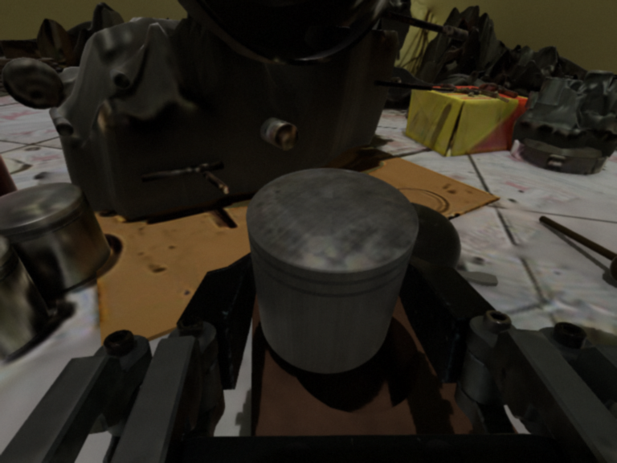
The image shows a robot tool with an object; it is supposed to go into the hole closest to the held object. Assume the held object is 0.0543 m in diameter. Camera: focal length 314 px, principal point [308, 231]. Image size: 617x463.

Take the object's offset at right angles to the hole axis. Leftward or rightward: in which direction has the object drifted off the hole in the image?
Leftward
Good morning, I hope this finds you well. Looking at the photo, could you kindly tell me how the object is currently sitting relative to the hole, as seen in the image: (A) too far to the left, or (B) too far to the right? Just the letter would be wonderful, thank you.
A
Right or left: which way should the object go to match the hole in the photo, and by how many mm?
Right, 14.0 mm
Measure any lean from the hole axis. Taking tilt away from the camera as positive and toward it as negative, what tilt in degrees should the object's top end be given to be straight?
+8°
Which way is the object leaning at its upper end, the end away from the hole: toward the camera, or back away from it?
Toward the camera
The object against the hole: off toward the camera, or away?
away
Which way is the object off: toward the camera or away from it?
Away from the camera, 6.1 mm.
